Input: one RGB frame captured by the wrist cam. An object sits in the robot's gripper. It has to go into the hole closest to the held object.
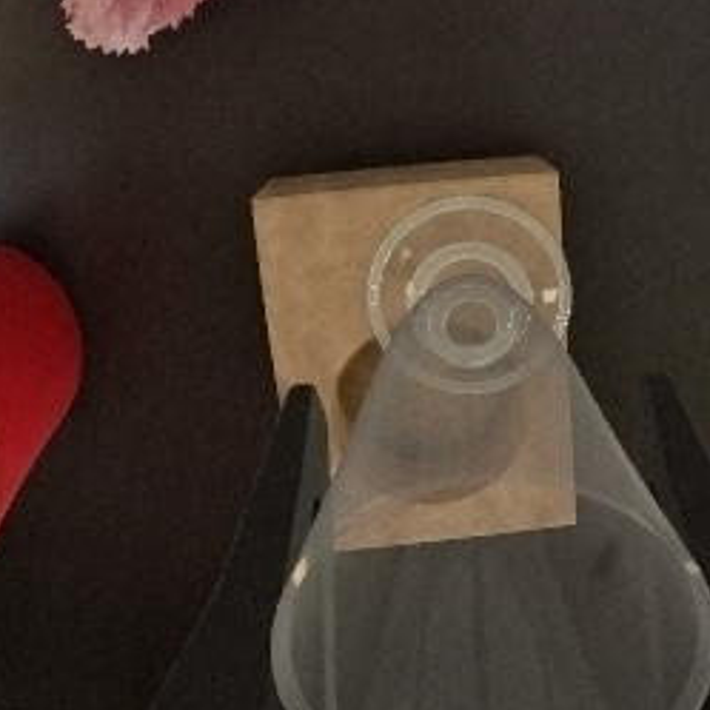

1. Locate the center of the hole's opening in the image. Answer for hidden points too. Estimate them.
(430, 415)

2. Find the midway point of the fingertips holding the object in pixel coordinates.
(479, 393)

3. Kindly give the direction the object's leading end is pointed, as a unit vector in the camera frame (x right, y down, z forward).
[-0.13, -0.28, 0.95]

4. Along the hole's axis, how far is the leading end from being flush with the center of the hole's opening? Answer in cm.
0.2 cm

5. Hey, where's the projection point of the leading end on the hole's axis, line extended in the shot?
(430, 418)

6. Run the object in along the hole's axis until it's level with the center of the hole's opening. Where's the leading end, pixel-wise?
(468, 294)

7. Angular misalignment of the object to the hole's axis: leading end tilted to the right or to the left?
right

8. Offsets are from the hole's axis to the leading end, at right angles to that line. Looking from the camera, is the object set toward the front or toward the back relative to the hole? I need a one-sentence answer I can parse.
It is set toward the front.

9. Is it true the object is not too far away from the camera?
Yes

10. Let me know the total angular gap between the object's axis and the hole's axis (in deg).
3
